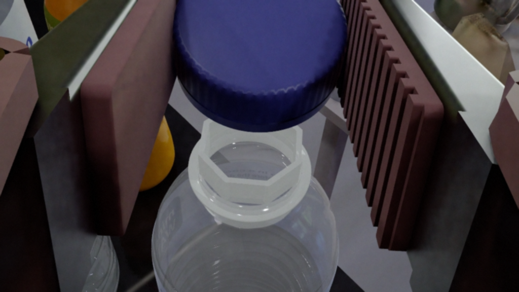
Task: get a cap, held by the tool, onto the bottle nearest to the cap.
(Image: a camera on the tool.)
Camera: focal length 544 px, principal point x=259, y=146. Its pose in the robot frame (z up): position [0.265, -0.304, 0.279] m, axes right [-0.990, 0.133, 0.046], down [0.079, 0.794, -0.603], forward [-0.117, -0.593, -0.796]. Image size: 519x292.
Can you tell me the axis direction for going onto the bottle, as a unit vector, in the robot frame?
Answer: [0.00, 0.00, -1.00]
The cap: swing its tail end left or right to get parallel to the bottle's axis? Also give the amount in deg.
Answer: 0.6° left
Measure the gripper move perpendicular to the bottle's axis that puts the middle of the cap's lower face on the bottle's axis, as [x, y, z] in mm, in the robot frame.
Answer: [-0.2, -3.3, 0.0]
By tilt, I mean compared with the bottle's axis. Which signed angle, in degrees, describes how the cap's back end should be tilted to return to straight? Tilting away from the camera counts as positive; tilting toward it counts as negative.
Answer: +9.8°
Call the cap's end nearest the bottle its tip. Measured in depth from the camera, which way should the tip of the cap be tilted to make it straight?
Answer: Toward the camera
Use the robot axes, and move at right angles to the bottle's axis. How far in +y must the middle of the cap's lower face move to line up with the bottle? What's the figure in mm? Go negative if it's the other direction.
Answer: -3.3
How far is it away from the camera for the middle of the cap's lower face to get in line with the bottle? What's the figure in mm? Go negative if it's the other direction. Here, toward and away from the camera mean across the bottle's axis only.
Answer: 3.3
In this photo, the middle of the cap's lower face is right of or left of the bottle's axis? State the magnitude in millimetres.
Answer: 0.3 mm right
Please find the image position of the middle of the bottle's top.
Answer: x=251, y=141
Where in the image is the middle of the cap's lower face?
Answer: x=257, y=61
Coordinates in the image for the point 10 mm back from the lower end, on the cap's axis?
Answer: x=260, y=26
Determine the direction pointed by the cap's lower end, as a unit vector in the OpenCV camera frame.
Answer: [-0.05, 0.46, 0.89]
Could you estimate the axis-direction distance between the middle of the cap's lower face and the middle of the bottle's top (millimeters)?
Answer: 29.7
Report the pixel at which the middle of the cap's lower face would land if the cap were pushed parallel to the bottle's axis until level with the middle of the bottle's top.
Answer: x=252, y=153
